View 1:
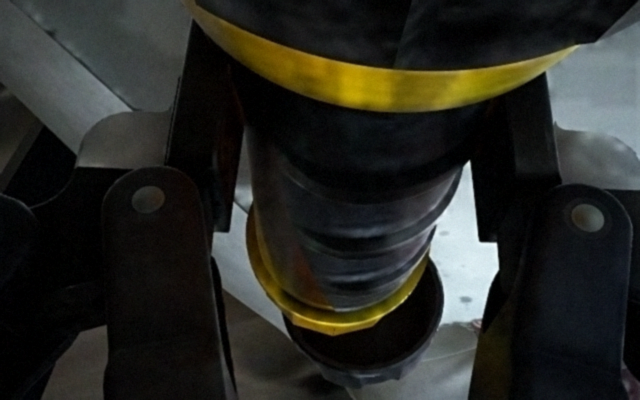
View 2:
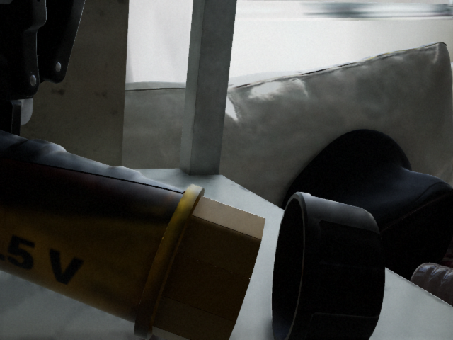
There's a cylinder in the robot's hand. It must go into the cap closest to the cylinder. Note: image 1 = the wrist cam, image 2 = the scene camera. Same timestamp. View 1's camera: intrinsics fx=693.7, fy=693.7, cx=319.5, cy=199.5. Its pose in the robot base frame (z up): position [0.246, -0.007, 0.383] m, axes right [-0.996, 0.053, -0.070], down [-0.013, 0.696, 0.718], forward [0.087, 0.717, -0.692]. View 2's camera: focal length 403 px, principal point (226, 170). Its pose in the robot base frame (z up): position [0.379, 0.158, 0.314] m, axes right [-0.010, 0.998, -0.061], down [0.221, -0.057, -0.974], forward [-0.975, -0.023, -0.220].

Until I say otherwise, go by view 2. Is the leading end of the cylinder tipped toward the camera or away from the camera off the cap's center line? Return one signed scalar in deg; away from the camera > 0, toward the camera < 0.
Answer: -1.0
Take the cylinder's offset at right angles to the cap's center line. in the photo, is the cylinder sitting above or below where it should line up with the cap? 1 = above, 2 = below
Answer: 2
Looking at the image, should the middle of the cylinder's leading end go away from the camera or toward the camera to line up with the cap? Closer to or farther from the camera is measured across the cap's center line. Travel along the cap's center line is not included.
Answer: away
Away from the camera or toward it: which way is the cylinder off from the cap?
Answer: toward
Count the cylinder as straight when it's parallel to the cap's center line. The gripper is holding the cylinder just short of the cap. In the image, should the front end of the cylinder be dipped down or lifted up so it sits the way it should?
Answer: up
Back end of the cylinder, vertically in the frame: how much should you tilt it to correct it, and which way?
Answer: 11.3°, down
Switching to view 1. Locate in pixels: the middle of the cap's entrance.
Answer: (361, 293)
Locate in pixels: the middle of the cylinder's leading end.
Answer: (334, 260)
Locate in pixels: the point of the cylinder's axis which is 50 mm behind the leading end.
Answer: (343, 197)
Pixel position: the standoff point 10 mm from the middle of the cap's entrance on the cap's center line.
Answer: (360, 279)
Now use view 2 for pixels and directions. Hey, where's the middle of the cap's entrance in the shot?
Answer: (285, 267)
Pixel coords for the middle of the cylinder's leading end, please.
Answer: (241, 283)
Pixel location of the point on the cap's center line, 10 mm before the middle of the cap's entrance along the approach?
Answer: (256, 263)
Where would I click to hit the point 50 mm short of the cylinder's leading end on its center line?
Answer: (97, 232)
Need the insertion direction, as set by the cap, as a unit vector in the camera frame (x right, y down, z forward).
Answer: [0.99, 0.14, 0.02]
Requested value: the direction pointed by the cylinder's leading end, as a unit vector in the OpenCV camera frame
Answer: [0.94, 0.33, -0.04]
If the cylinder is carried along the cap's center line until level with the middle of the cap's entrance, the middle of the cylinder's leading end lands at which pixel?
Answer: (286, 290)
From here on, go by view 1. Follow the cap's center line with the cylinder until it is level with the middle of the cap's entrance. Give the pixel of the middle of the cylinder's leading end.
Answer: (336, 281)
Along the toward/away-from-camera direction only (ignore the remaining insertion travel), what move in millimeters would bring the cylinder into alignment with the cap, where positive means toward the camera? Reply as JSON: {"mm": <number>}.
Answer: {"mm": 4.9}
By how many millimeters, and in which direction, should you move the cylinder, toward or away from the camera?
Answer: 4.9 mm toward the camera
